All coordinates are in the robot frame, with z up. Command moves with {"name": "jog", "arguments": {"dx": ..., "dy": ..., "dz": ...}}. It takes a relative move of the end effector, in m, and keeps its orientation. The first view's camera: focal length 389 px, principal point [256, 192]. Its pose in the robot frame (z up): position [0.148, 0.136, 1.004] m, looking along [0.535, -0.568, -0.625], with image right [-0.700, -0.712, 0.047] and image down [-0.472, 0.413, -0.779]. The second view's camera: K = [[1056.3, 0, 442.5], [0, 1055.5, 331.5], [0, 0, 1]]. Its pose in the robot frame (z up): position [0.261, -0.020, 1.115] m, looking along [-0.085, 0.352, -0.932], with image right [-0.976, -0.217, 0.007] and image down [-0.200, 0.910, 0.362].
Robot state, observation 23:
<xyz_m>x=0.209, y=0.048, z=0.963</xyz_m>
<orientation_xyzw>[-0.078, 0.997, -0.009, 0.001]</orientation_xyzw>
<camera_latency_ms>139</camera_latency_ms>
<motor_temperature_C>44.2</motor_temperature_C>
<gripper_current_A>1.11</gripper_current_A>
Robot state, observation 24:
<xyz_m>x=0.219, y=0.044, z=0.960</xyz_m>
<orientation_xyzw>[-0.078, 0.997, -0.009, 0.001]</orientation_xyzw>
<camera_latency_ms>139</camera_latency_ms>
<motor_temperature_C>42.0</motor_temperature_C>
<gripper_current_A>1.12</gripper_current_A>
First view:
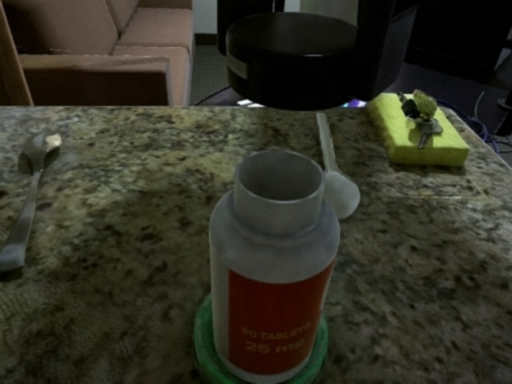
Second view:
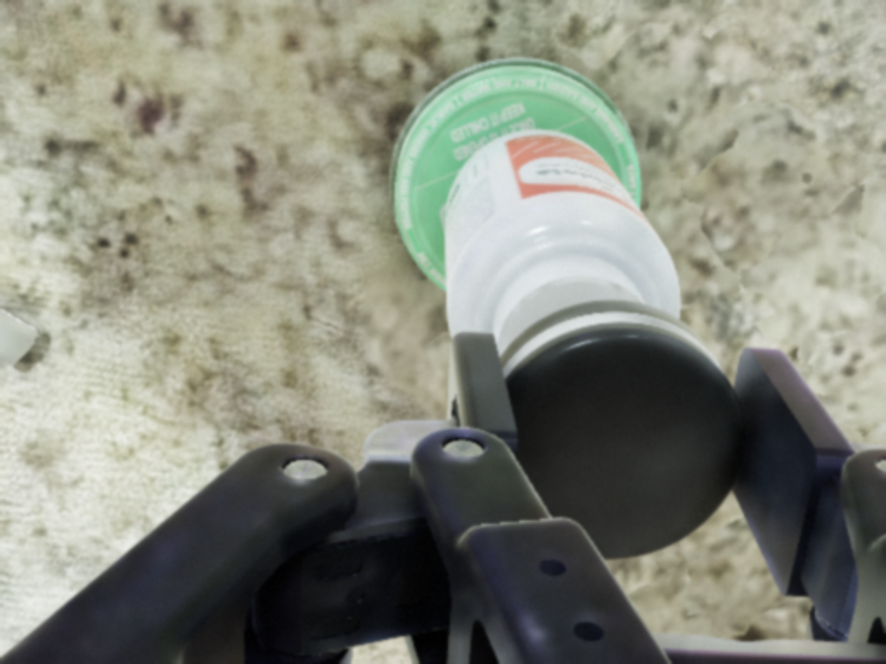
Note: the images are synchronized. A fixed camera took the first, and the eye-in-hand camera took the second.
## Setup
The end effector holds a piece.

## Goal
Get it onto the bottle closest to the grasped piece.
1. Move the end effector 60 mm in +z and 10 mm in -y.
{"name": "jog", "arguments": {"dx": 0.000, "dy": -0.010, "dz": 0.060}}

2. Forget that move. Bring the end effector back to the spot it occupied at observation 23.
{"name": "jog", "arguments": {"dx": -0.010, "dy": 0.004, "dz": 0.003}}

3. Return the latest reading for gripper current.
1.12 A

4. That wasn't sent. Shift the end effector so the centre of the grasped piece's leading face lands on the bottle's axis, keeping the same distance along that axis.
{"name": "jog", "arguments": {"dx": -0.001, "dy": 0.003, "dz": 0.000}}
